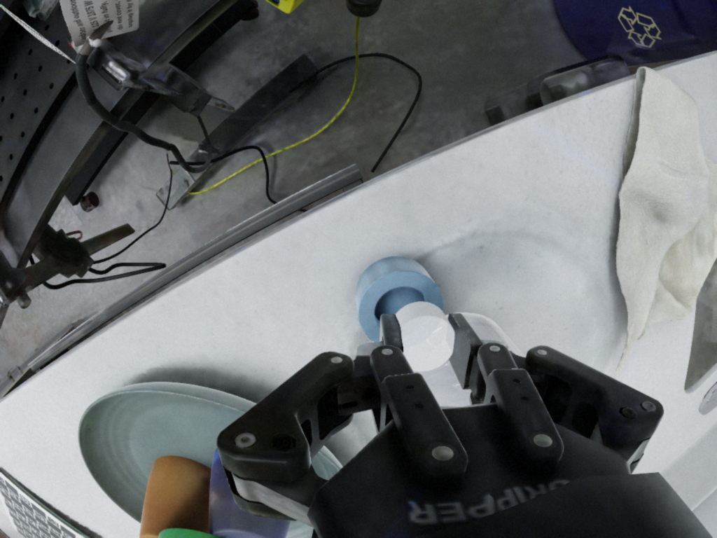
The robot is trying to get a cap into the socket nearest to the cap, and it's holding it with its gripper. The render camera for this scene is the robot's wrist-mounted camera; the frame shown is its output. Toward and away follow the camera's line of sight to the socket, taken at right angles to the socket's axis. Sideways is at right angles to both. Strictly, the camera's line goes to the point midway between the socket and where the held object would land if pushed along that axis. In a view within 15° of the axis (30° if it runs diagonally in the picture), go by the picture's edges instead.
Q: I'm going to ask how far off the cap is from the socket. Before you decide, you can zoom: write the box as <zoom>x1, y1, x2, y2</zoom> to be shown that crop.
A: <zoom>340, 240, 470, 370</zoom>
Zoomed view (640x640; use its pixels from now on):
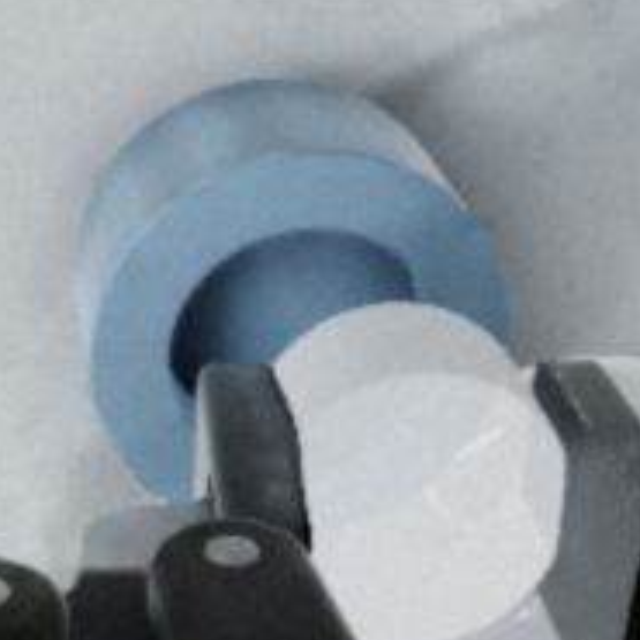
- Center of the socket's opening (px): (304, 354)
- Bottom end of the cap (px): (389, 437)
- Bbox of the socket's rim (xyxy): [169, 227, 436, 473]
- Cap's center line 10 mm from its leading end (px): (406, 480)
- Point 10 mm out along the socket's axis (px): (321, 396)
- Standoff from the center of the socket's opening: 18.9 mm
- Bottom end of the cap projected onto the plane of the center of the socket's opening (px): (351, 356)
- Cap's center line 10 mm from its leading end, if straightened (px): (412, 487)
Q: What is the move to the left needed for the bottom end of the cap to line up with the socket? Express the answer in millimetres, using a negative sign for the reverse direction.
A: 4.6
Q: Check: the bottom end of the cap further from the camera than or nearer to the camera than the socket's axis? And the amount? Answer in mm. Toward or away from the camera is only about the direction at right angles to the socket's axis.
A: 2.6 mm further
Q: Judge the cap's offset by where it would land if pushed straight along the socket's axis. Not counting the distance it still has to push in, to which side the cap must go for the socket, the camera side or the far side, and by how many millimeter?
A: To the camera side, 2.6 mm.
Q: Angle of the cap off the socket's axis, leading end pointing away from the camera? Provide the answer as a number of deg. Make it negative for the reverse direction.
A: 5
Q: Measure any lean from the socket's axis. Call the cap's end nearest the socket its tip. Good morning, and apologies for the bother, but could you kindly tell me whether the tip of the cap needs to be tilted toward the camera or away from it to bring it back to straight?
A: Toward
